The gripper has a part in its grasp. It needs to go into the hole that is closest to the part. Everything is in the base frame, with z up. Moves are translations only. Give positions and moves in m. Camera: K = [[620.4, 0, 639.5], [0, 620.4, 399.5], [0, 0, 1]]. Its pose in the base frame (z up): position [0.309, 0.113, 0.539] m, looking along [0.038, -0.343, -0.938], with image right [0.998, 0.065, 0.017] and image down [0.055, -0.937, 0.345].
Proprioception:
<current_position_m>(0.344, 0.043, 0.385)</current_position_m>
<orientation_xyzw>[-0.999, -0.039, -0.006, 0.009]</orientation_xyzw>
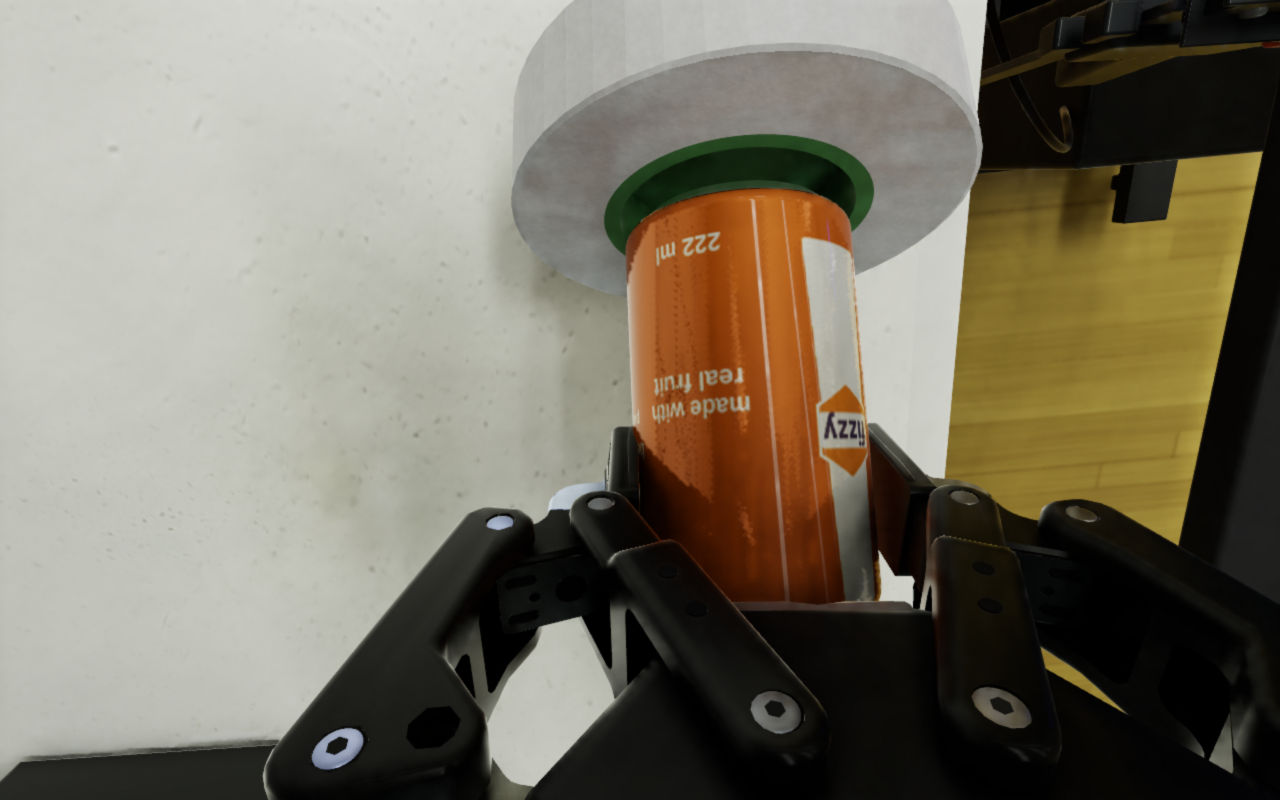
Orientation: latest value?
[-0.999, -0.039, -0.006, 0.009]
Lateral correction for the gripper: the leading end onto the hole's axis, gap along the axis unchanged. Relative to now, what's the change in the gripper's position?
(0.002, -0.003, -0.005)
